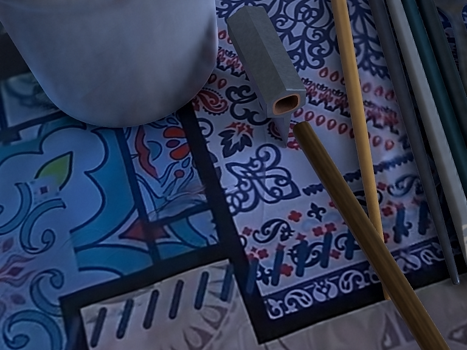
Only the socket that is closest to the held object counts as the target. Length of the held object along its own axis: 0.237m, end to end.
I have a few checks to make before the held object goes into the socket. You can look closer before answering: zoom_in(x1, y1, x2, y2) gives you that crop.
zoom_in(230, 70, 360, 200)
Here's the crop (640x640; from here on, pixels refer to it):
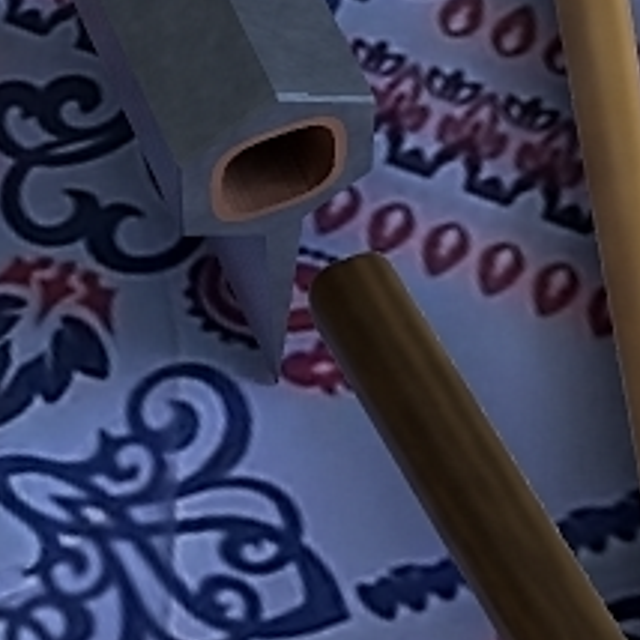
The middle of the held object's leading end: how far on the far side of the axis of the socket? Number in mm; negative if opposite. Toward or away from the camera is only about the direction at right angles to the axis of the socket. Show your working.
Leading end at [345, 283], socket at [278, 169]
Gap along the axis ≈ 9.4 mm
Pushed straight in, it lands at [300, 190]
Its miss has a component of 28.5 px away from the camera
Scale that way ≈ 6.52 px/mm
Offset = 28.5 / 6.52 = 4.4 mm
So: 4.4
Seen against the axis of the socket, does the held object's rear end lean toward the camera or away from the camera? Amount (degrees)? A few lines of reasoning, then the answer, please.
Leading end at [345, 283]
20 mm back along its center line: [454, 461]
If it were straight, that would be at [448, 491]
The difference has a component of 19.8 px toward the camera
At about 5.64 px/mm, that's 19.8 / 5.64 = 3.5 mm
Its rear end leans asin(3.5 / 20) = 10° that way, so its leading end points away from the camera
So: toward, 10°
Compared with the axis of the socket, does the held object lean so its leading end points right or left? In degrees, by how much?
left, 4°
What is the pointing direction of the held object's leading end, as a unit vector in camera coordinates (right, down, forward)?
[-0.34, -0.71, 0.62]
